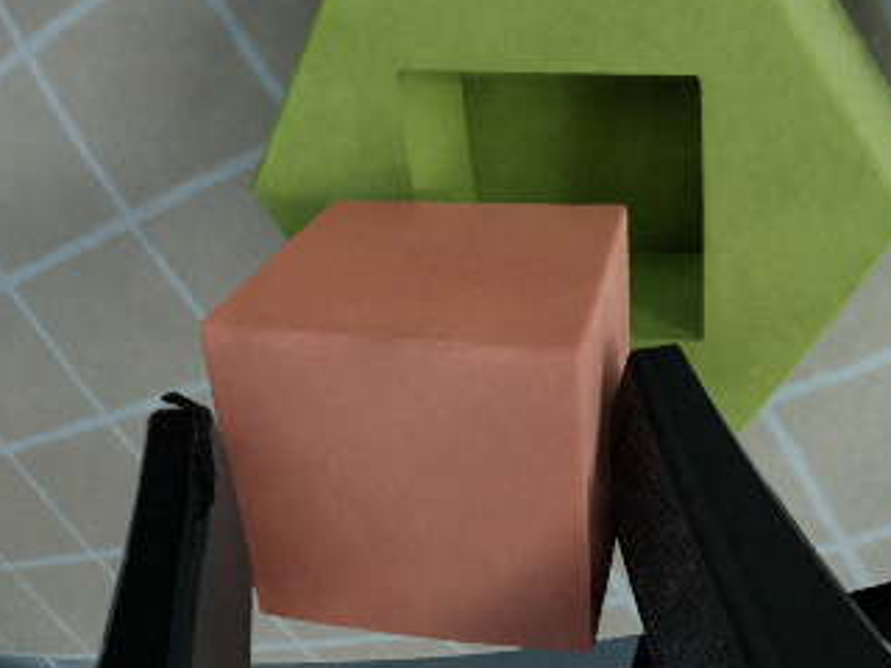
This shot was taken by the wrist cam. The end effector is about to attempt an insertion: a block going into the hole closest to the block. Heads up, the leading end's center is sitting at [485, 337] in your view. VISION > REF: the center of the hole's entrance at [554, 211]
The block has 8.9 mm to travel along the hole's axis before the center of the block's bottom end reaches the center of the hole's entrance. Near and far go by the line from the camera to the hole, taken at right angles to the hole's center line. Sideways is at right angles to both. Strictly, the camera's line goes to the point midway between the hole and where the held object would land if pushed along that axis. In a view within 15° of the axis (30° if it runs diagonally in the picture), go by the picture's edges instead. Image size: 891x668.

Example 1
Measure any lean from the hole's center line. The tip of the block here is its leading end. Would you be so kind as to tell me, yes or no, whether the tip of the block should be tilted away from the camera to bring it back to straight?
No
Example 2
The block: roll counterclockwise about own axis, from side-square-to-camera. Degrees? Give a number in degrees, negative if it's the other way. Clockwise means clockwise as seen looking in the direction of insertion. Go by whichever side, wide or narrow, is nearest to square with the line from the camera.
27.7
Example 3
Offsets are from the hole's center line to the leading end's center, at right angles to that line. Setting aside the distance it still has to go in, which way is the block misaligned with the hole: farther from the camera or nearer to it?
Farther
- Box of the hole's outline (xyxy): [395, 69, 704, 342]
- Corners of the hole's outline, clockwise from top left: [395, 69], [700, 73], [704, 342], [432, 322]
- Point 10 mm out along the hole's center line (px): [533, 255]
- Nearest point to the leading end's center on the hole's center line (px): [535, 249]
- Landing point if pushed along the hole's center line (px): [506, 297]
